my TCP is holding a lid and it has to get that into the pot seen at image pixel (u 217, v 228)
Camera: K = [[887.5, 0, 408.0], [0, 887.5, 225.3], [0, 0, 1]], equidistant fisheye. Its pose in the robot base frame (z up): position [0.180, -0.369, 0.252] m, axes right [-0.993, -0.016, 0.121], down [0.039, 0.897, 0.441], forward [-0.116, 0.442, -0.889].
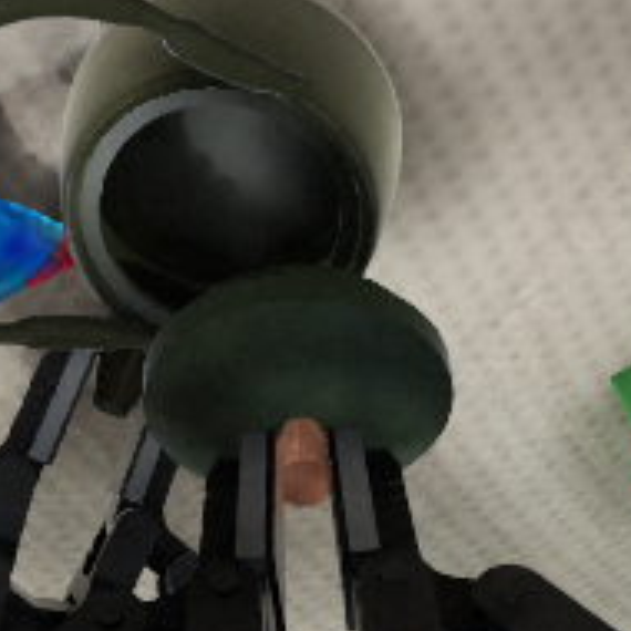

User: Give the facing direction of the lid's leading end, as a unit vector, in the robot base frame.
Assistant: [0.01, -0.22, -0.97]
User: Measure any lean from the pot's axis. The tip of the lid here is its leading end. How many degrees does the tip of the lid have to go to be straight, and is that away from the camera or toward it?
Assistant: 13°, away from the camera
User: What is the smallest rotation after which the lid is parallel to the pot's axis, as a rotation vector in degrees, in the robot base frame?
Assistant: [13, 1, 0]
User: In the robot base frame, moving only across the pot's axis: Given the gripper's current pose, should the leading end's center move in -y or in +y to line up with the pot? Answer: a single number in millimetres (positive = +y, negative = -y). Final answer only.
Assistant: -20
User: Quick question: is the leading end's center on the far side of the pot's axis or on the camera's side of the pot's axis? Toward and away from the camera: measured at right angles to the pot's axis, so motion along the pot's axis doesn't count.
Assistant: far side
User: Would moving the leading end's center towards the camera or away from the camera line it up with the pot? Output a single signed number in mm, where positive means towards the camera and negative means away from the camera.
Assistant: 17
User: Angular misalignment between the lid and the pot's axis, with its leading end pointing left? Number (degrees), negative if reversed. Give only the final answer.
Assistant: 2
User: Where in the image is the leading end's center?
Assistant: (296, 359)
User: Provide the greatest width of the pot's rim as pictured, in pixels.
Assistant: 288
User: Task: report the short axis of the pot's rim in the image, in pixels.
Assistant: 259
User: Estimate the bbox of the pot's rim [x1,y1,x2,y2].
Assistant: [74, 89, 361, 348]
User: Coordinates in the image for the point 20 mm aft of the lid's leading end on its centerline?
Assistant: (300, 431)
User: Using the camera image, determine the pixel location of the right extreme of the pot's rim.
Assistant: (362, 237)
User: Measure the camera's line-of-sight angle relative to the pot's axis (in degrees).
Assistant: 27
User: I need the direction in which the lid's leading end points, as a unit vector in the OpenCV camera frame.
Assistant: [-0.12, -0.63, 0.77]
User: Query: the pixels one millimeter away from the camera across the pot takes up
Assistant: 3.8
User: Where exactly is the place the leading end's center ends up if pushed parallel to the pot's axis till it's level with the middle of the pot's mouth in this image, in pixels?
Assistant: (295, 296)
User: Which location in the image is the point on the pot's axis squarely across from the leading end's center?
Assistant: (208, 285)
